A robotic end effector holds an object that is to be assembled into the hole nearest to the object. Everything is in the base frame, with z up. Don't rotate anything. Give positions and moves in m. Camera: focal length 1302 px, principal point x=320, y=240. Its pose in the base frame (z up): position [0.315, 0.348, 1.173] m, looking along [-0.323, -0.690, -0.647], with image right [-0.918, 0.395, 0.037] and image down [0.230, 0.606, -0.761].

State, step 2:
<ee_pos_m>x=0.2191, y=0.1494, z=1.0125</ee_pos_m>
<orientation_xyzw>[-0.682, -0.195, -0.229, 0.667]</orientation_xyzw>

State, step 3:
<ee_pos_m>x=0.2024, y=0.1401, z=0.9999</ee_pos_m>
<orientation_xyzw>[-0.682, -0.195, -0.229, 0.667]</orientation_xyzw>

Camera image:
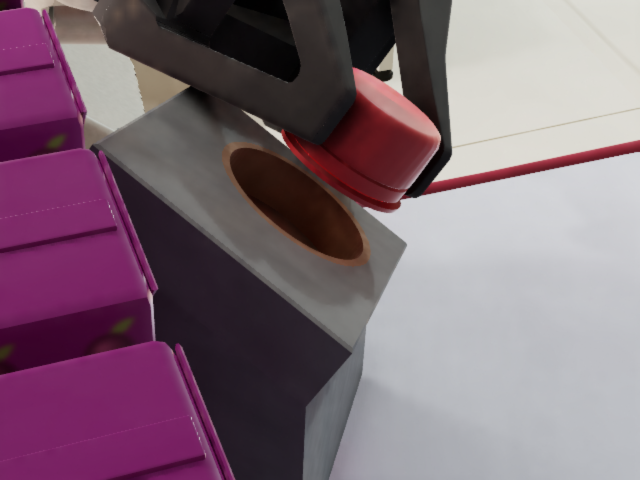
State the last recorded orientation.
[-0.682, -0.195, -0.229, 0.667]
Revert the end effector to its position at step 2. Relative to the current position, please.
x=0.0167, y=0.0093, z=0.0126
